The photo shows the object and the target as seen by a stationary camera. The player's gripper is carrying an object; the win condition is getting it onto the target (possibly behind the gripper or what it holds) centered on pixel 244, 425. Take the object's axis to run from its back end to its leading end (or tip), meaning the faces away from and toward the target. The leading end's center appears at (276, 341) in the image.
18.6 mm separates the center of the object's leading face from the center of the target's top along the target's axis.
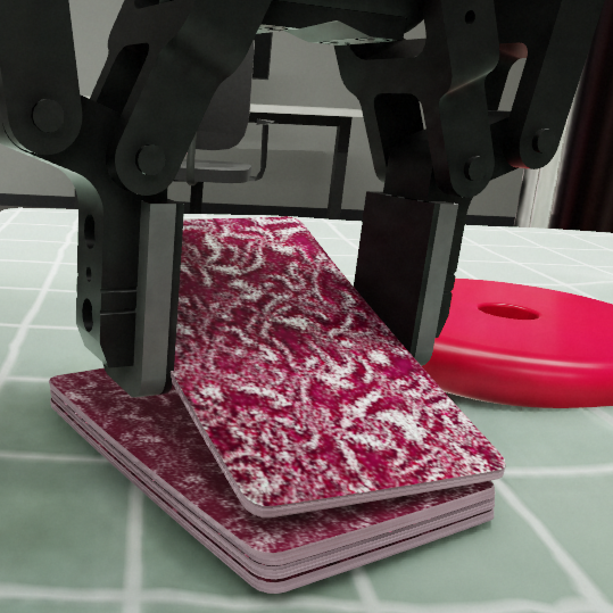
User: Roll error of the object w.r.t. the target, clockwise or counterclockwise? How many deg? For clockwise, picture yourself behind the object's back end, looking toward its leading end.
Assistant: Clockwise, 6.7°
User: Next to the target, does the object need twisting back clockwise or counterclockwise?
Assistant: counterclockwise
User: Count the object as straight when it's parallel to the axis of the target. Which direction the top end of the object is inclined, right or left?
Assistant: It is inclined to the right.
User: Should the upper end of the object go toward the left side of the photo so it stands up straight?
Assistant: Yes
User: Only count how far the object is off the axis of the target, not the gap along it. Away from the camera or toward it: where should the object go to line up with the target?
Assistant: Toward it
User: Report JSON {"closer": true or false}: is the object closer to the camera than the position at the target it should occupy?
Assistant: {"closer": false}
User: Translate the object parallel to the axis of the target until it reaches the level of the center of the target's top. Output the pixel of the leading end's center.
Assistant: (268, 421)
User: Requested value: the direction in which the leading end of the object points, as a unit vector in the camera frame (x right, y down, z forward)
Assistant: [-0.22, 0.76, 0.61]
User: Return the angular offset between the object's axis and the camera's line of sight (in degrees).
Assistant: 55.5°
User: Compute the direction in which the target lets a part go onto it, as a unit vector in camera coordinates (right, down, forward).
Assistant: [-0.05, 0.95, 0.32]
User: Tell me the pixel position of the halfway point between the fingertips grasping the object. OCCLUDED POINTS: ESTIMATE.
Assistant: (270, 356)
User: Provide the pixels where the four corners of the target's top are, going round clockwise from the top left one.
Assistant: (42, 377), (235, 348), (506, 486), (262, 567)
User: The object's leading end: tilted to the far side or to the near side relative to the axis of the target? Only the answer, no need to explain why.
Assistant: Far side
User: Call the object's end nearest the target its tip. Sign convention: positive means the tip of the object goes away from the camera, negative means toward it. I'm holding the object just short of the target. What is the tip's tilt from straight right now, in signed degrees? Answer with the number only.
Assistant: 18.2
